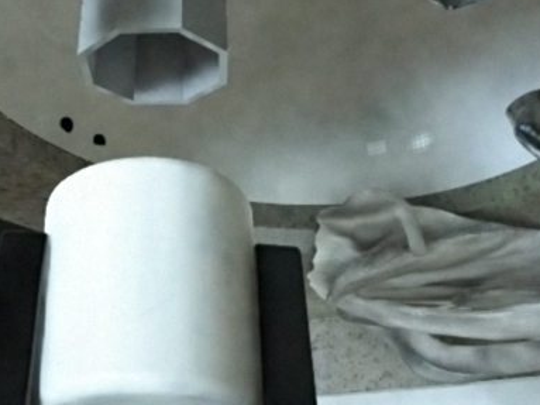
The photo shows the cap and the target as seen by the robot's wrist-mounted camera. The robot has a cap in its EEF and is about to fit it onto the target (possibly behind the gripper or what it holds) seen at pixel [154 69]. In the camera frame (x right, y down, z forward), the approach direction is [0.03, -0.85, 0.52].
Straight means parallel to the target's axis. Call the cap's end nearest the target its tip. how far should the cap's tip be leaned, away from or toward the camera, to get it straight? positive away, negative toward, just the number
-8°
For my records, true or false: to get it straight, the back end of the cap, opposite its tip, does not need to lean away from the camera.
False
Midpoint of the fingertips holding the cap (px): (150, 259)
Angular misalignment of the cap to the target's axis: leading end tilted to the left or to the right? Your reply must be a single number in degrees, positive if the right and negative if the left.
0
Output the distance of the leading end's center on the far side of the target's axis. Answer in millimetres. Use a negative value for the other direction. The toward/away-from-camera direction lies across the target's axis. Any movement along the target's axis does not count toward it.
3.1
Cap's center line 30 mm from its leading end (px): (145, 392)
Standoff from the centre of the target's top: 25.2 mm
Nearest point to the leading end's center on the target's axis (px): (150, 198)
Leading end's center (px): (149, 205)
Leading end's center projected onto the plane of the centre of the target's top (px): (153, 78)
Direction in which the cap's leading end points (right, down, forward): [0.02, -0.78, 0.63]
